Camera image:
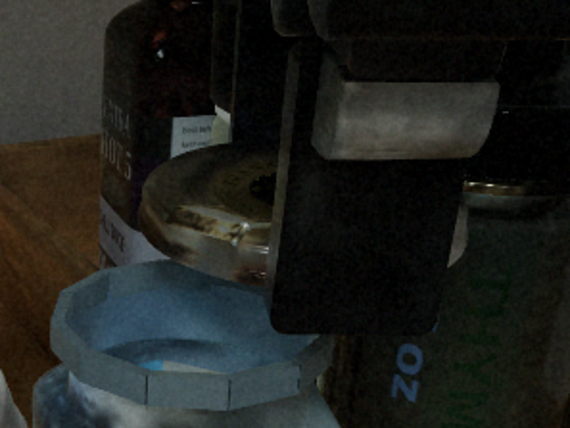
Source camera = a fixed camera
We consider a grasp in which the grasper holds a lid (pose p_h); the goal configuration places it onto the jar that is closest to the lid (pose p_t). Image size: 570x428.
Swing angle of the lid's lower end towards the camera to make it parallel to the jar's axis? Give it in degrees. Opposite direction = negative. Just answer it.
+0.9
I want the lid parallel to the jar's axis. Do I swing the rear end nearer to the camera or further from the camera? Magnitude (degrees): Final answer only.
0.9 degrees further
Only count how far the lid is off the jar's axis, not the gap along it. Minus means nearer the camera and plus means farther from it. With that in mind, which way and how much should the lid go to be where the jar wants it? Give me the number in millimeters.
-9 mm
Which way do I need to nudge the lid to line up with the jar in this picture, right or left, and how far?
Left, 15 mm
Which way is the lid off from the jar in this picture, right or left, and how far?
Right, 15 mm
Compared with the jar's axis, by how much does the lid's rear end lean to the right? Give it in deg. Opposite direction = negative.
-0.3
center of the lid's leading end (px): (298, 225)
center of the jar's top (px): (192, 312)
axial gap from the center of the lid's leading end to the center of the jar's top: 12 mm
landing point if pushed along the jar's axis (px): (291, 294)
